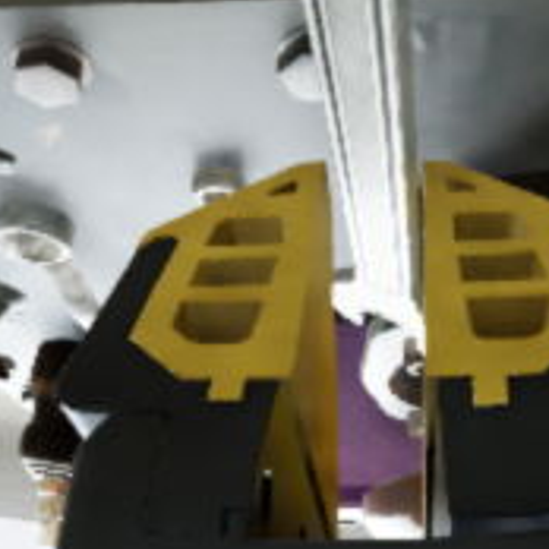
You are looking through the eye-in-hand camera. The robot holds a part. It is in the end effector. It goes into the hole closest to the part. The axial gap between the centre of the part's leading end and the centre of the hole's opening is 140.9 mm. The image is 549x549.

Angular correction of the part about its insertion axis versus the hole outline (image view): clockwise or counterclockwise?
counterclockwise
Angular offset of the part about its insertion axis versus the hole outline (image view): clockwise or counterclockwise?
clockwise
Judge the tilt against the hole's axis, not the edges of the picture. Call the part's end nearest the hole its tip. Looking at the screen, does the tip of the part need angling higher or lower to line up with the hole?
Lower
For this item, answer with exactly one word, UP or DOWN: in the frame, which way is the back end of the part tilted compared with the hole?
DOWN
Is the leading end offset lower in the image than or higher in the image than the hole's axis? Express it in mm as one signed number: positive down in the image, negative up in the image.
-19
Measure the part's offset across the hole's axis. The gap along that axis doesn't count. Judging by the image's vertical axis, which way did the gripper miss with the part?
Up
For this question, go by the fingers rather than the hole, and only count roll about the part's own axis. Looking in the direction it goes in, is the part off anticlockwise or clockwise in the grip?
clockwise
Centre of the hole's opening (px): (376, 493)
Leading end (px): (393, 331)
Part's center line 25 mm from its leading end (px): (390, 300)
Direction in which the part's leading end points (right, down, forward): [0.11, 0.49, 0.86]
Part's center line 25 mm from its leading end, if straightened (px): (392, 294)
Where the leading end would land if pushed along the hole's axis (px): (394, 448)
